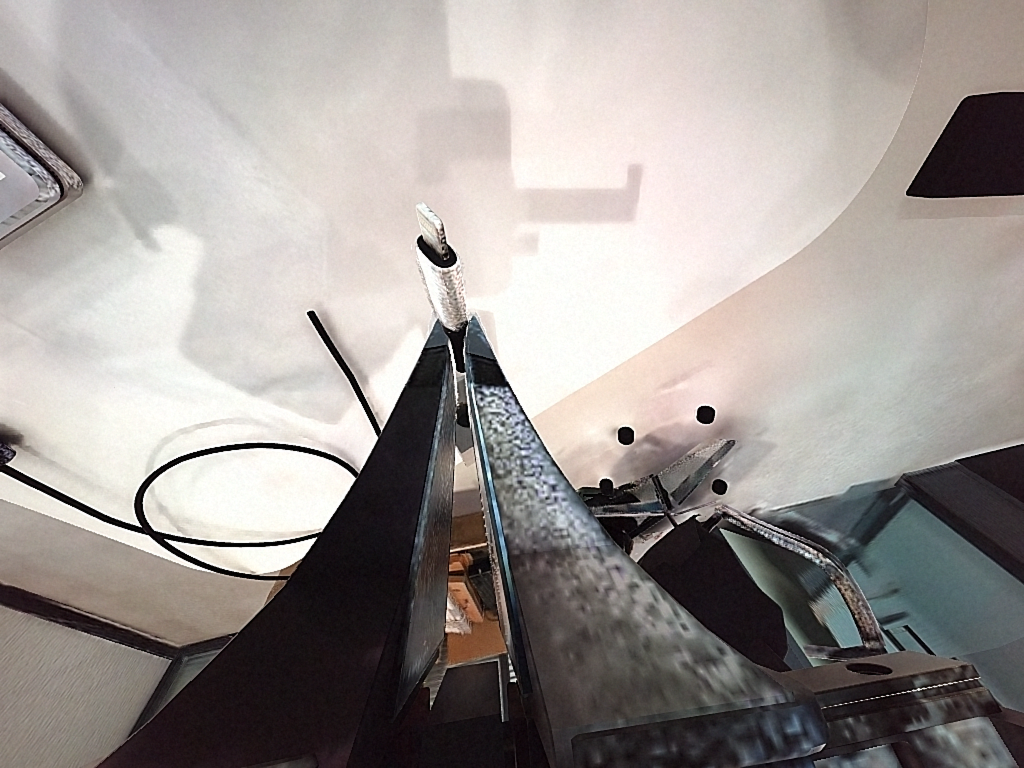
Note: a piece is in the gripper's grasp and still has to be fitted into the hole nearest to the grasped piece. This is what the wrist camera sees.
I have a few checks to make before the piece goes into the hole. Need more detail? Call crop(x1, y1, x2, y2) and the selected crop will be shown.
crop(410, 280, 580, 450)
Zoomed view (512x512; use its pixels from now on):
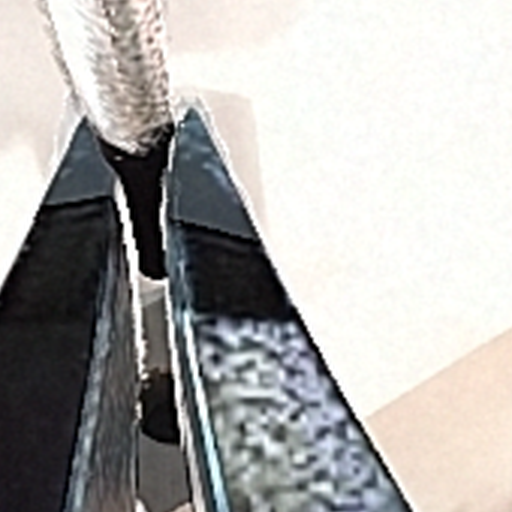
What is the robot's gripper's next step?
Move the piece 2.1 mm left and 4.6 mm closer to the camera. Then push it straight in.
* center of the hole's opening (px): (172, 403)
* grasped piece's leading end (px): (158, 261)
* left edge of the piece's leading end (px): (136, 266)
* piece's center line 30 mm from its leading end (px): (114, 63)
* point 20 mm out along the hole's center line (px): (155, 339)
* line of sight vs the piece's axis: 29 degrees
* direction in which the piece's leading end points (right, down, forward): [-0.03, 0.43, 0.90]
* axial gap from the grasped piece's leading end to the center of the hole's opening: 27.9 mm
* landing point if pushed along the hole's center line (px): (180, 366)
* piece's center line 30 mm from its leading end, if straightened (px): (117, 65)
